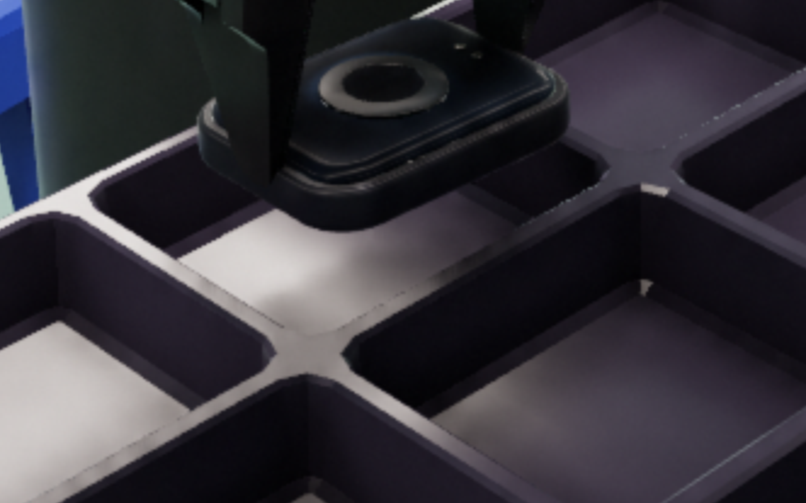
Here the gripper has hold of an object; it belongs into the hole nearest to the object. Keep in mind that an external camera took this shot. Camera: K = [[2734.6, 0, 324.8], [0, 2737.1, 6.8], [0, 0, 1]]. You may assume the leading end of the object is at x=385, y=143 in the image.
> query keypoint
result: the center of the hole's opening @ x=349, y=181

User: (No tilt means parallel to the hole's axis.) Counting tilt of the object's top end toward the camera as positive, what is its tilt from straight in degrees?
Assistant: -2°

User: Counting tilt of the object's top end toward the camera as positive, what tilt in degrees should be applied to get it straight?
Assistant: 2°

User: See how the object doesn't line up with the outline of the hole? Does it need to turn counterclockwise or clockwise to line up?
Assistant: counterclockwise

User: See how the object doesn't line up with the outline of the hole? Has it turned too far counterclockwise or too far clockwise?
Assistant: clockwise

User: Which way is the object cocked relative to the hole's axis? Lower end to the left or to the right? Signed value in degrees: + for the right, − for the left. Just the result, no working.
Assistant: 1

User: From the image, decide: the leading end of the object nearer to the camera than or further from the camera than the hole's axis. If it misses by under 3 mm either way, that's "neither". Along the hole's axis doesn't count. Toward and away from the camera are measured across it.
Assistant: nearer

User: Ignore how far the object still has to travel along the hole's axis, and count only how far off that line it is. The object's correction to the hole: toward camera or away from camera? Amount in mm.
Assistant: Away from camera, 13.1 mm.
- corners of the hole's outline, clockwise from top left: x=75, y=194, x=383, y=45, x=623, y=167, x=309, y=342
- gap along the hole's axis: 15.0 mm
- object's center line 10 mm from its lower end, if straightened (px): x=384, y=88
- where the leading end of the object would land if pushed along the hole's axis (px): x=387, y=225
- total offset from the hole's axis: 14.4 mm
